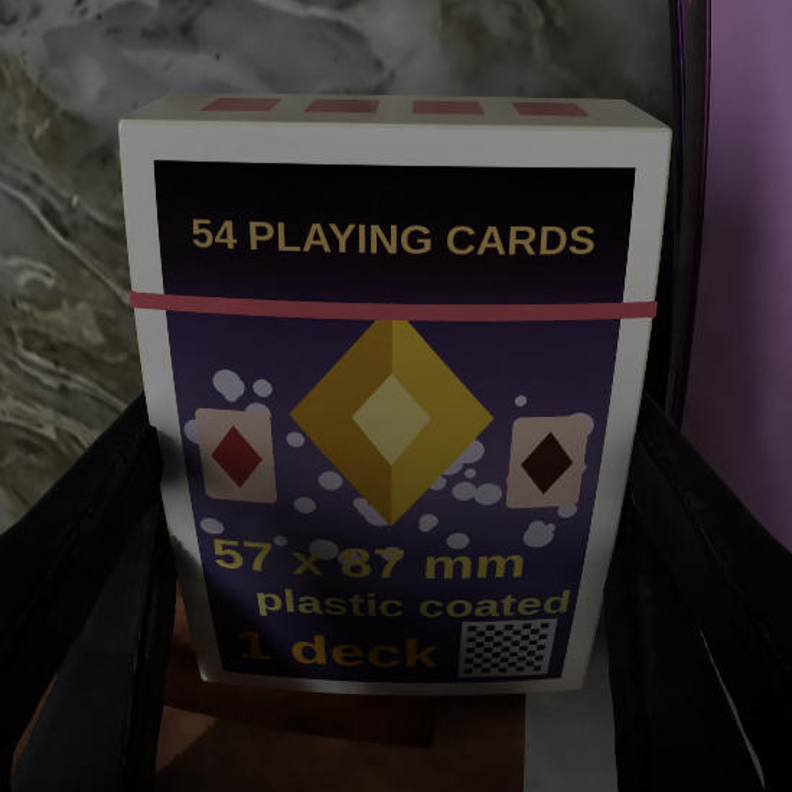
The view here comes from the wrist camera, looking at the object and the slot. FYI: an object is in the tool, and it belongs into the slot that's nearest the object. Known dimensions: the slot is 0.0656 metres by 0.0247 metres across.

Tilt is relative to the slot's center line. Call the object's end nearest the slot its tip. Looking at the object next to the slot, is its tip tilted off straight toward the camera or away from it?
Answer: Its tip is tilted off toward the camera.
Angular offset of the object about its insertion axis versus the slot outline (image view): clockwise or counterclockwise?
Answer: counterclockwise
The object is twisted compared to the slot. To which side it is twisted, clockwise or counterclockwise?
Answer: Counterclockwise
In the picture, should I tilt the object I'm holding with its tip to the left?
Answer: No
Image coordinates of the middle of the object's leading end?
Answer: x=392, y=653
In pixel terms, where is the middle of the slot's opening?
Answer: x=248, y=664
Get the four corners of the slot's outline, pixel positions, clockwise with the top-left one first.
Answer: x=106, y=580, x=445, y=632, x=432, y=748, x=53, y=673
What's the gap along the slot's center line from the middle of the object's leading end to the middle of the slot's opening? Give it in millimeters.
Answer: 5.5 mm
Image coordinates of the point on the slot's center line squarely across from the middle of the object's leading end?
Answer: x=243, y=646
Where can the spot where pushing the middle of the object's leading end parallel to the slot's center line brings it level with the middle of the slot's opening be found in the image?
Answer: x=393, y=670
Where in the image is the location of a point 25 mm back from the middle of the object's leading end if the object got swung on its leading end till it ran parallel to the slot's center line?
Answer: x=387, y=559
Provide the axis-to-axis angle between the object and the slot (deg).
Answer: 5
